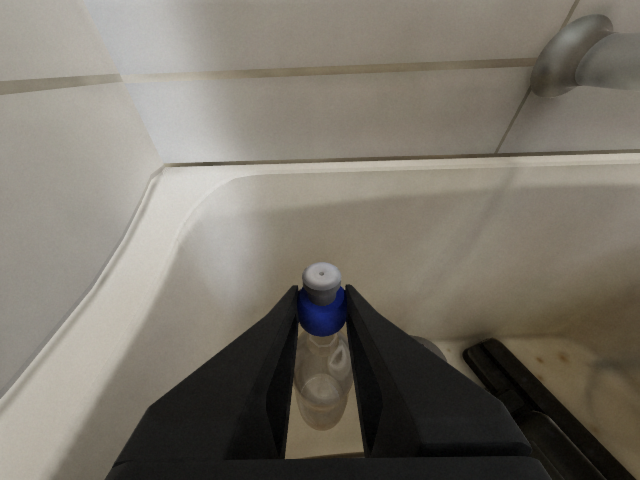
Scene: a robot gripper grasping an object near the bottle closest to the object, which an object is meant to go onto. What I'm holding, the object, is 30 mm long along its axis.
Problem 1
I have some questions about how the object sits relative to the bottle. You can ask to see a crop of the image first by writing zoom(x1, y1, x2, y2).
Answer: zoom(240, 230, 410, 400)
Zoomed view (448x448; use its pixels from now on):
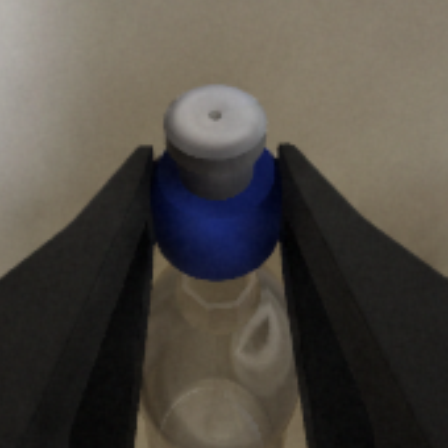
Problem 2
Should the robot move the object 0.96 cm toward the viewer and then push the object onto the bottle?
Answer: Not yet. That move goes the wrong way. Tilt the object's top 6° toward the viewer, pivoting on its leading end. Move the object 0.96 cm away from the viewer. Then push it straight on.
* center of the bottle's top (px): (218,270)
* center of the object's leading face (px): (216,220)
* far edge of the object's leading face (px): (217,170)
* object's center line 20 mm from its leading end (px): (215,154)
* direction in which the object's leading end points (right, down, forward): [0.02, 0.82, 0.57]
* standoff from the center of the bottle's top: 4.23 cm
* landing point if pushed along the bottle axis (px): (215,307)
